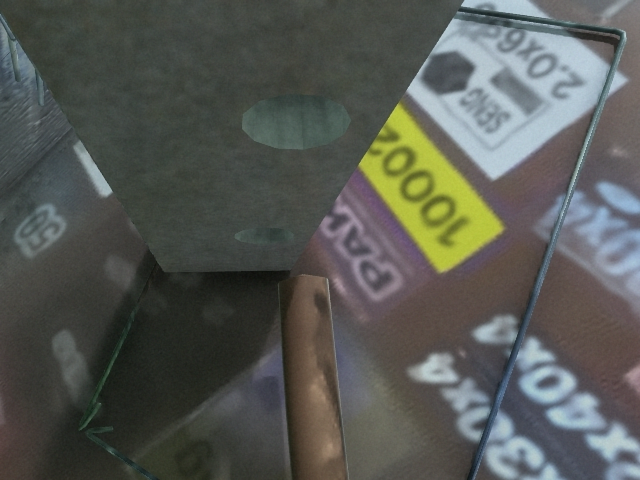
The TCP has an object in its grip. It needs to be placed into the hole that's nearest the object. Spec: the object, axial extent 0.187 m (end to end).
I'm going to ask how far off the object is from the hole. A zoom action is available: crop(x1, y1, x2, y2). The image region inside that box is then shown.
crop(120, 110, 450, 440)
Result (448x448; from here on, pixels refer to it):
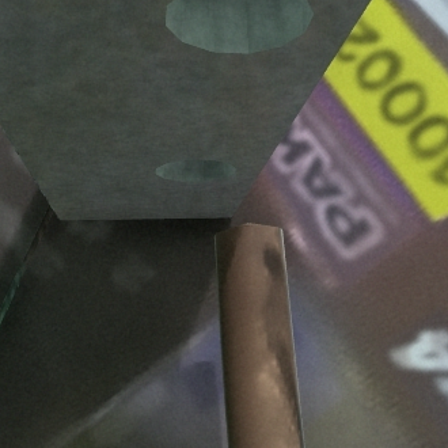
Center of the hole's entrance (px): (196, 171)
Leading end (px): (249, 222)
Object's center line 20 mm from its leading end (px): (255, 321)
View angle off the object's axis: 78.7°
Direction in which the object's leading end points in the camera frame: [-0.07, -0.96, 0.27]
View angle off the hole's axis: 73.7°
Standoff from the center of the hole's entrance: 9.0 mm
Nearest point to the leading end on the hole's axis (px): (197, 216)
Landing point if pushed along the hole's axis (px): (247, 180)

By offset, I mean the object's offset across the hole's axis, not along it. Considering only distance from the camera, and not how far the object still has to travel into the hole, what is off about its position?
It is too far from the camera

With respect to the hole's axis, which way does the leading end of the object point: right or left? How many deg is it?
0.5° left
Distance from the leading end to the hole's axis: 13.4 mm
